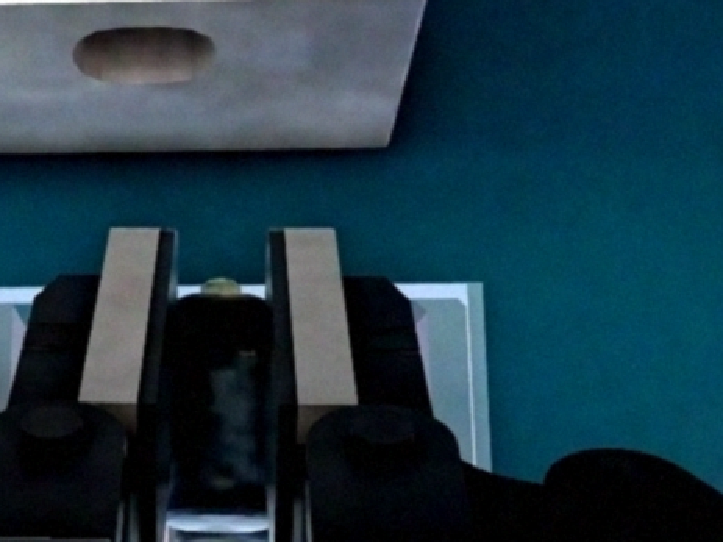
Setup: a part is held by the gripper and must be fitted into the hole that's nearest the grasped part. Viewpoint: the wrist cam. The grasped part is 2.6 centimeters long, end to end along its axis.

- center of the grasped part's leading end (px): (221, 283)
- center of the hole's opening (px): (145, 56)
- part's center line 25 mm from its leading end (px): (219, 510)
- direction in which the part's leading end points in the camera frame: [0.03, -0.96, 0.28]
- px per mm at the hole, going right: 9.1
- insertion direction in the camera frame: [0.01, -0.96, 0.28]
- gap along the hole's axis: 25 mm
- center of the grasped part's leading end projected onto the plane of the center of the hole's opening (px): (218, 70)
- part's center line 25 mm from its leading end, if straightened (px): (224, 510)

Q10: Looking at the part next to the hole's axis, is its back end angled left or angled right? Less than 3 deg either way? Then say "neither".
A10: neither

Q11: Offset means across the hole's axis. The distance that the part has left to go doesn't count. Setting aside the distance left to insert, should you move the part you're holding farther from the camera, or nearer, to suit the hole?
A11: Nearer

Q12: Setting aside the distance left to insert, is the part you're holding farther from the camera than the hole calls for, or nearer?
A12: Farther

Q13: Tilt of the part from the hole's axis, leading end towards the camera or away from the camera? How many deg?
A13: 0 deg

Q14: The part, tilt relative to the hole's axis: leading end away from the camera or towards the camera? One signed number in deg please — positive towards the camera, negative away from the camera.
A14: 0
